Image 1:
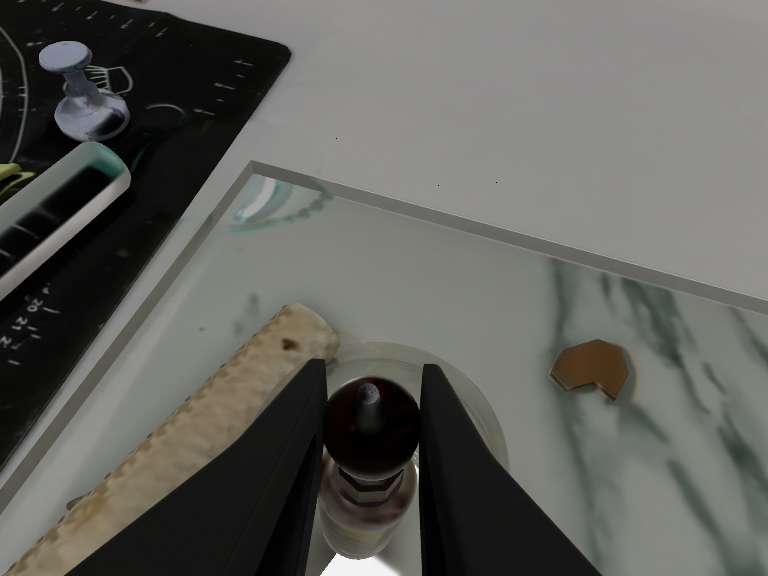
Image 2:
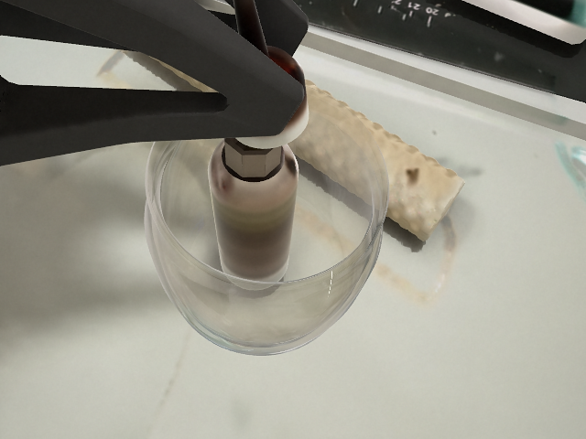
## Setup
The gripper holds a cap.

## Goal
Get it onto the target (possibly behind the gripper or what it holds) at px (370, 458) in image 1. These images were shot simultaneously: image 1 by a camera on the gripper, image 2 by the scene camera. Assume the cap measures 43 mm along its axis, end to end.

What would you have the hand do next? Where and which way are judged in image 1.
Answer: Swing the cap's back end 2° right and 11° farther from the camera, pivoting on its lower end. Move the cap 4 mm closer to the camera. Then push it straight on.
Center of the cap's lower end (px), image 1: [372, 433]
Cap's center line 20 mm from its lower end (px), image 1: [370, 418]
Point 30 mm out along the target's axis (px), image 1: [378, 410]
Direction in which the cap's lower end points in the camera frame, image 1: [0.00, 0.40, 0.92]
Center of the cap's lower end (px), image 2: [269, 120]
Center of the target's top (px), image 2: [253, 131]
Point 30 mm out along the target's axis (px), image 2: [254, 45]
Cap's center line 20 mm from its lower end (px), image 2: [256, 59]
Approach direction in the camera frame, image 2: [-0.07, 0.48, 0.87]
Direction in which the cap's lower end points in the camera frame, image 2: [0.11, 0.54, 0.84]
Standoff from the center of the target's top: 5 mm
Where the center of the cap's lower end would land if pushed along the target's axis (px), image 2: [268, 132]
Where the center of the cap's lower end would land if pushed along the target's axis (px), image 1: [371, 440]
